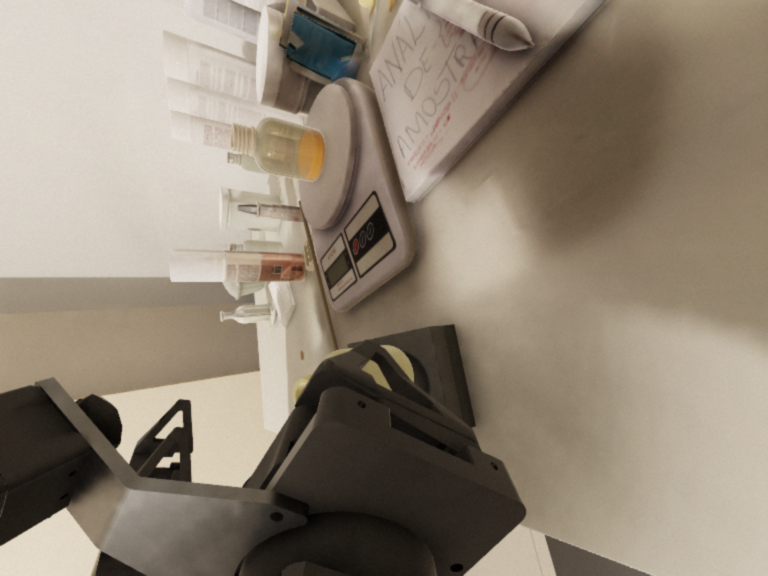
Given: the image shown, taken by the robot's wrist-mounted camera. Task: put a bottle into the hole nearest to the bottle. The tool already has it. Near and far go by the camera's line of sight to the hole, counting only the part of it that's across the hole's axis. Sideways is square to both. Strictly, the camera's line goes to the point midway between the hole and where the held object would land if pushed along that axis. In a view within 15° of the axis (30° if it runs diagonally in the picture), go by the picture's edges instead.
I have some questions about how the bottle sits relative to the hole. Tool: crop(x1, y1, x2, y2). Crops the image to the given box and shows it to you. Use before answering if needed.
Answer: crop(310, 260, 490, 440)
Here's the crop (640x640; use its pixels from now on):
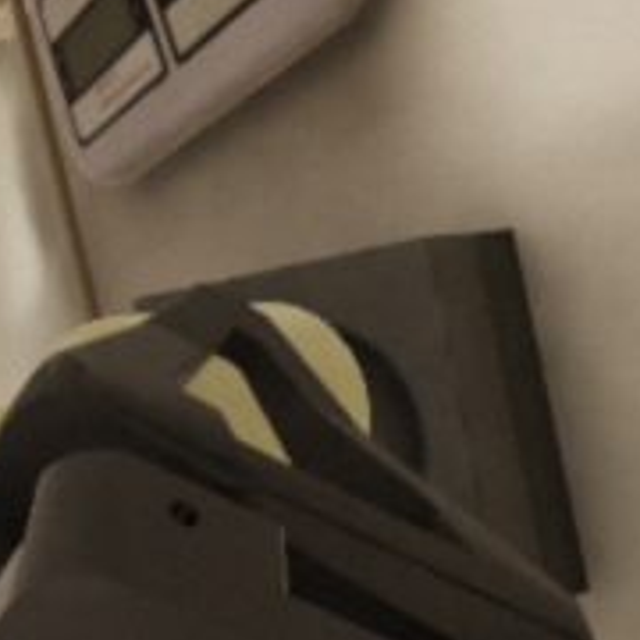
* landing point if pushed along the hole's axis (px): (299, 403)
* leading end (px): (282, 408)
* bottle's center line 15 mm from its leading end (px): (236, 419)
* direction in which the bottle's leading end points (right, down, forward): [0.57, 0.10, 0.82]
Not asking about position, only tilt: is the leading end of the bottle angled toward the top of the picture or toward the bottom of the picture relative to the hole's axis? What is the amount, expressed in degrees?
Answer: down, 1°
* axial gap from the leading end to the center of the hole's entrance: 6.1 mm
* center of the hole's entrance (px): (320, 440)
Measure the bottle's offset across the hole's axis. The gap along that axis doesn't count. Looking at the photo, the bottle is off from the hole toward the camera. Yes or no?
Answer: No
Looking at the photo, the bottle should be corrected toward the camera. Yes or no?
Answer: Yes
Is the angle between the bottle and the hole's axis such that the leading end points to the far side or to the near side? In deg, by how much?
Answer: far side, 1°
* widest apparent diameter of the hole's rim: 242 px
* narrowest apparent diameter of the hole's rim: 191 px
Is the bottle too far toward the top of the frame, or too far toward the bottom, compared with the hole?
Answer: Too far toward the top
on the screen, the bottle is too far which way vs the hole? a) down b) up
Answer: b
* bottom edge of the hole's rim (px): (356, 559)
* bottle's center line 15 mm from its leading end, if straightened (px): (235, 421)
